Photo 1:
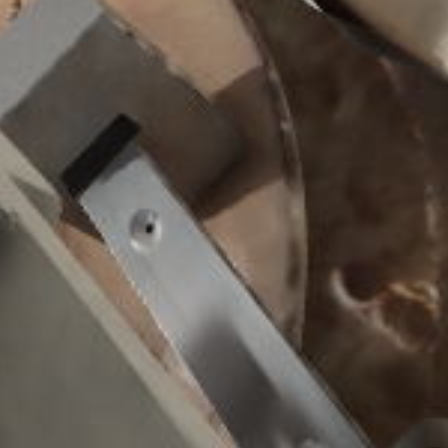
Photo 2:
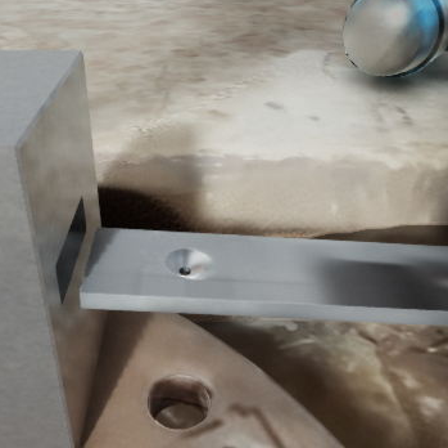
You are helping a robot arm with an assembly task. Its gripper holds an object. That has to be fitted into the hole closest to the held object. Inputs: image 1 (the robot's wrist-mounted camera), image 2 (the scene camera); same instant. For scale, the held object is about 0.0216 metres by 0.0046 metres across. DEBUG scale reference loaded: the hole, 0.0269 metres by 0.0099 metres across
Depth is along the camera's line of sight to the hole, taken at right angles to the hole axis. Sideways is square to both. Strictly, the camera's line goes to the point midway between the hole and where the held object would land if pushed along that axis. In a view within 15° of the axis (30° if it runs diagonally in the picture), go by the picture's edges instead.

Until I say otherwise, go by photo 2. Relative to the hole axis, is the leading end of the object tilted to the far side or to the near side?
near side
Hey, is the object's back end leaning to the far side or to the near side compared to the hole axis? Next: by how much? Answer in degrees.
far side, 2°
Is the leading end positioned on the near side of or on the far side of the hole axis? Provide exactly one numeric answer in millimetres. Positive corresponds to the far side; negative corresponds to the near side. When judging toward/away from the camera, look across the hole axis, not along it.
2.0
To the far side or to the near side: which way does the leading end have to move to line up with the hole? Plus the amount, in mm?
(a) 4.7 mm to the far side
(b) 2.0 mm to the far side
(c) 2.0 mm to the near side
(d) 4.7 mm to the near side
c
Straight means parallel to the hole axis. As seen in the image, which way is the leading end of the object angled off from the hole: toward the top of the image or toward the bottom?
top
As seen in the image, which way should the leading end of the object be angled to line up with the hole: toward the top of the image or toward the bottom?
bottom
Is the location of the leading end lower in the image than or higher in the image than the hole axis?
lower
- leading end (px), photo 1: (109, 171)
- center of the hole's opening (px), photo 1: (97, 156)
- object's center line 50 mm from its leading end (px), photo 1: (215, 322)
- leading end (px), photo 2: (88, 265)
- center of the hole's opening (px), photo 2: (72, 246)
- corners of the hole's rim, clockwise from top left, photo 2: (82, 194), (86, 229), (61, 306), (55, 266)
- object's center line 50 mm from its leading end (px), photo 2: (315, 276)
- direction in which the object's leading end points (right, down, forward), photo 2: [-1.00, -0.06, -0.04]
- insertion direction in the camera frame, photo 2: [-1.00, -0.01, -0.01]
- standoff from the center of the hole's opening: 3.0 mm
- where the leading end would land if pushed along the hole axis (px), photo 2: (74, 265)
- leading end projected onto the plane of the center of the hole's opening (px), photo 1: (104, 164)
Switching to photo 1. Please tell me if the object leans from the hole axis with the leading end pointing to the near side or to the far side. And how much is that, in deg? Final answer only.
near side, 3°
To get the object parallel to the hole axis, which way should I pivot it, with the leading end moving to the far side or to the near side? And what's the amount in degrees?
far side, 3°
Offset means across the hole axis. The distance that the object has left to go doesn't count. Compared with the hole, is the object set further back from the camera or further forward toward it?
Further back
